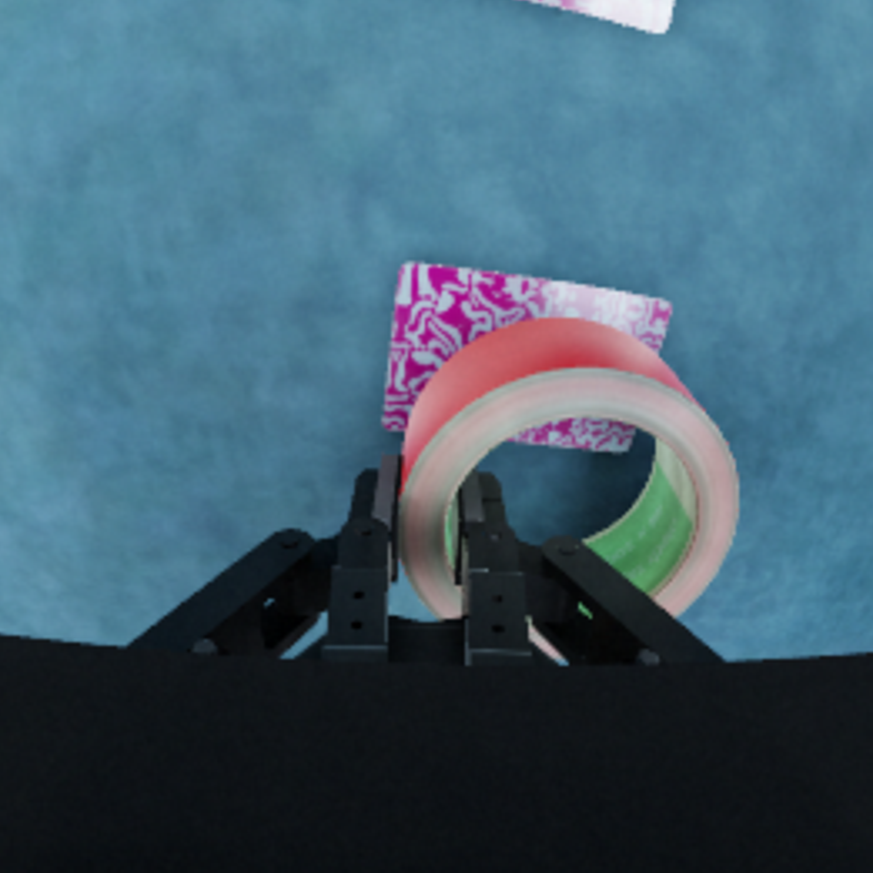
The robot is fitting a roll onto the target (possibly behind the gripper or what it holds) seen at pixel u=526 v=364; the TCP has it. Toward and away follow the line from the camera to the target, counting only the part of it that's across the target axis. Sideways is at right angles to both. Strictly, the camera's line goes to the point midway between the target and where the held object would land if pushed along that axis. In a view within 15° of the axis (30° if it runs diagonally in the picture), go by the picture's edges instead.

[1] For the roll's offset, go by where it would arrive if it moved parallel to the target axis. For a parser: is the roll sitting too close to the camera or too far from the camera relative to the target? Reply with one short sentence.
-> It is too far from the camera.
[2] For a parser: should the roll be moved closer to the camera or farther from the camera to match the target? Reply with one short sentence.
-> It should be moved closer to the camera.
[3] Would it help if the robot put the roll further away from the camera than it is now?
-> No
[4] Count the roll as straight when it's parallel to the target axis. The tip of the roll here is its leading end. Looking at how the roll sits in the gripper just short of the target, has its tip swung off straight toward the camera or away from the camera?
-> Its tip has swung 5° away from the camera.
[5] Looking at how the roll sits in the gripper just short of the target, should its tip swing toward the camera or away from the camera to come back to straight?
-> Its tip should swing 5° toward the camera.
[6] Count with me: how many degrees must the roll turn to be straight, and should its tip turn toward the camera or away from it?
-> 5 degrees, toward the camera.
